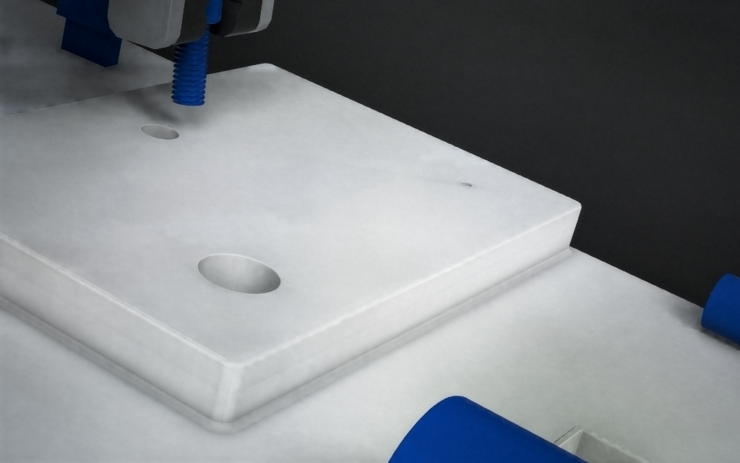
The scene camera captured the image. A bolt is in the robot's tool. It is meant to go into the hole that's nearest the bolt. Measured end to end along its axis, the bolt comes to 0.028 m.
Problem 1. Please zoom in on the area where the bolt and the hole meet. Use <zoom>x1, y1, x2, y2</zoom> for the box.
<zoom>100, 30, 280, 210</zoom>
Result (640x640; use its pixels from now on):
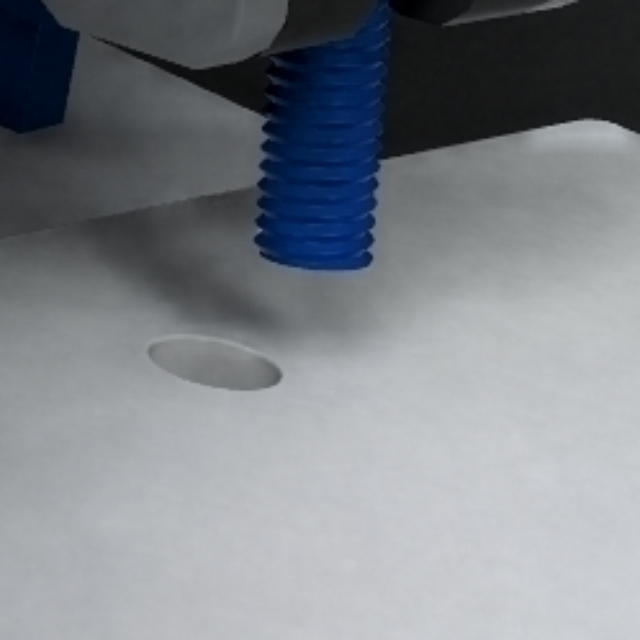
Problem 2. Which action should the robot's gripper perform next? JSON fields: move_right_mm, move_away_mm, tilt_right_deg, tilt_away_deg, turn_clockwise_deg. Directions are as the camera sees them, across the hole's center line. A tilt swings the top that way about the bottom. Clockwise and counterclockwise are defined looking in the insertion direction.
{"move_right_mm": -5.0, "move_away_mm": -1.5, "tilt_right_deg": 7, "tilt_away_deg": -5, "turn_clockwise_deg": 0}
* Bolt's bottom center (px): (312, 255)
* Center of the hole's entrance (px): (215, 361)
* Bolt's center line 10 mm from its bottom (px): (323, 111)
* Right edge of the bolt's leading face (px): (373, 261)
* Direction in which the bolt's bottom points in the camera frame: [-0.11, 0.94, 0.31]
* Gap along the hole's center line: 8.4 mm
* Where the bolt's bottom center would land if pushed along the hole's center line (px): (289, 369)
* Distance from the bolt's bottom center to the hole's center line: 5.2 mm
